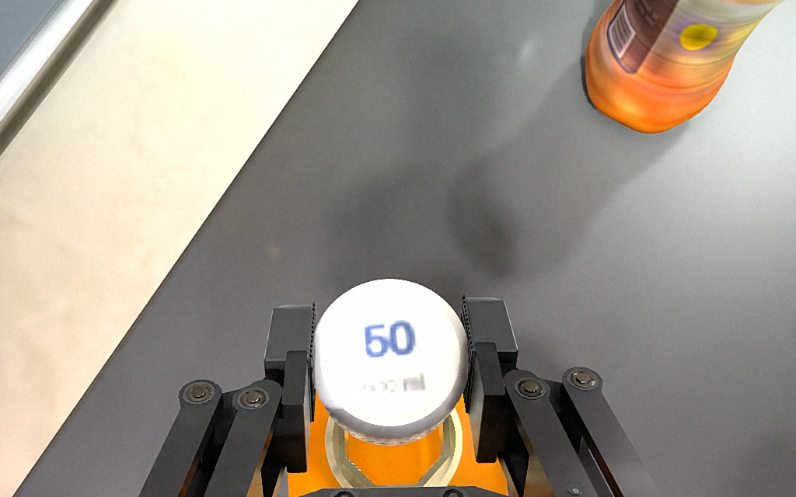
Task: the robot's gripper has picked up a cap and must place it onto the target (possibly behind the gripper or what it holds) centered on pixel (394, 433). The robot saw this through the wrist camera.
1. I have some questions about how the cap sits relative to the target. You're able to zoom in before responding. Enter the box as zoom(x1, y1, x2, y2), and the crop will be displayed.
zoom(260, 157, 600, 497)
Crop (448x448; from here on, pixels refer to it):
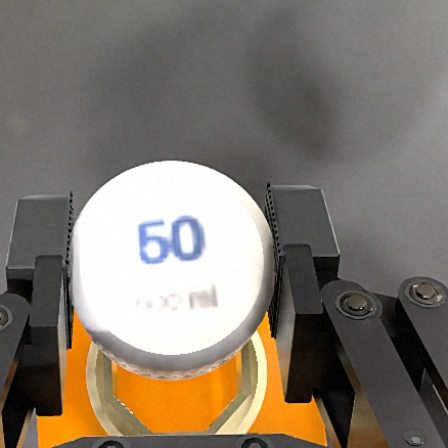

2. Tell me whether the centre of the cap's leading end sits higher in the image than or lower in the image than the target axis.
higher

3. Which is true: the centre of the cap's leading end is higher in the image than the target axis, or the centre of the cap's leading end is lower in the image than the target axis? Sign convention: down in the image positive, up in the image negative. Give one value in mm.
-13

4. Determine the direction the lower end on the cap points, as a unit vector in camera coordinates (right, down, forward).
[-0.02, 0.29, 0.96]

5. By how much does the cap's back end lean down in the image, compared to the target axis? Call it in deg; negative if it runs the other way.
0

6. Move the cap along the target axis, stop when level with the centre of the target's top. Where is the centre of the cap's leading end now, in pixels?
(170, 285)

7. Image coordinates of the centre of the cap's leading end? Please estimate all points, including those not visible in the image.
(170, 281)

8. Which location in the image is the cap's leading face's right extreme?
(267, 281)

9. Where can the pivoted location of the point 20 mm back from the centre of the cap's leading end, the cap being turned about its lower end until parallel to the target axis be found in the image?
(169, 262)

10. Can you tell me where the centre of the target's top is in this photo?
(176, 364)

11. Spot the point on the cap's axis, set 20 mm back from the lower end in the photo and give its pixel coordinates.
(171, 261)
